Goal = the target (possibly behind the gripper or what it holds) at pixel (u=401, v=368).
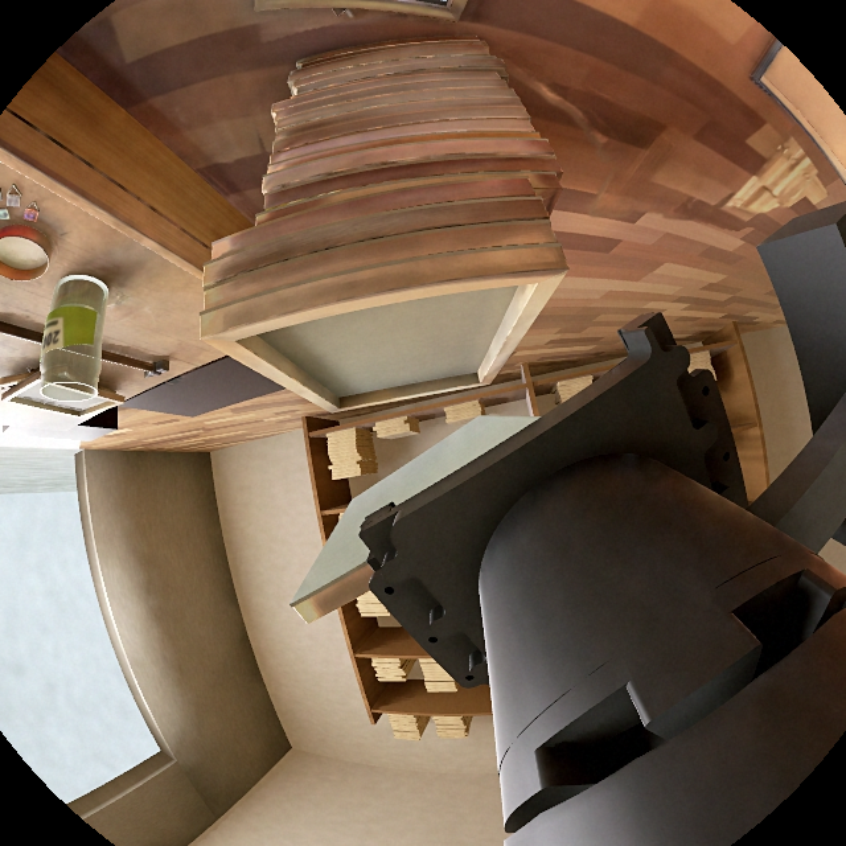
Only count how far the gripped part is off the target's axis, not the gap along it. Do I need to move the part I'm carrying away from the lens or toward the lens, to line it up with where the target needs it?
I need to move it toward the lens.
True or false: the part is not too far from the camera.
False
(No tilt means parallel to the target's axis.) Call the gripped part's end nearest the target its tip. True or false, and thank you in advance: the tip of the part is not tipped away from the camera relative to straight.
True
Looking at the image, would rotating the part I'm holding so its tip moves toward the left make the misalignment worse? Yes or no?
Yes
